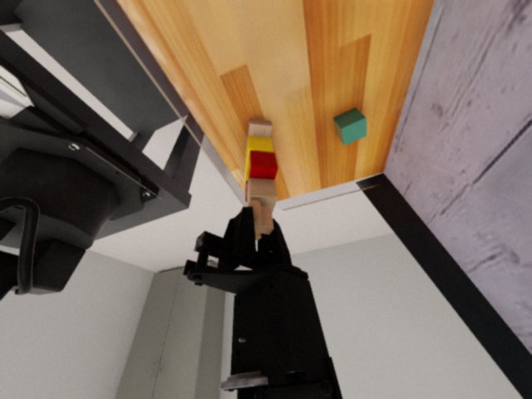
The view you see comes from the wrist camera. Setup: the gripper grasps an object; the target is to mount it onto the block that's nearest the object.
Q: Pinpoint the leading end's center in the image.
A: [254, 211]
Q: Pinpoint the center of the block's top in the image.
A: [262, 205]
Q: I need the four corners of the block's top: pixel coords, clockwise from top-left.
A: [250, 196], [278, 198], [272, 214], [247, 213]
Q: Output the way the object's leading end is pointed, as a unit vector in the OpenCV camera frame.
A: [-0.07, -0.69, 0.72]
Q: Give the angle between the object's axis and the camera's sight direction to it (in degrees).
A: 48 deg
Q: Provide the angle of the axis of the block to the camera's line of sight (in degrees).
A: 52 deg
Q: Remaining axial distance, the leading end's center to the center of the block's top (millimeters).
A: 7.9 mm
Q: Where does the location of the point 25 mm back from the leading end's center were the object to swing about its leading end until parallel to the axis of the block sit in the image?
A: [256, 232]
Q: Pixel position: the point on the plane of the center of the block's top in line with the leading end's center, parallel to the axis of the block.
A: [254, 205]
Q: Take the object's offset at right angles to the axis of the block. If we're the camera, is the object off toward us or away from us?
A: toward us
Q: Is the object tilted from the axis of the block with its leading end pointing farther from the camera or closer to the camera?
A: Farther
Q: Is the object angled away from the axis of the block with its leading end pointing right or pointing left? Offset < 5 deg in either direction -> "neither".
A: neither
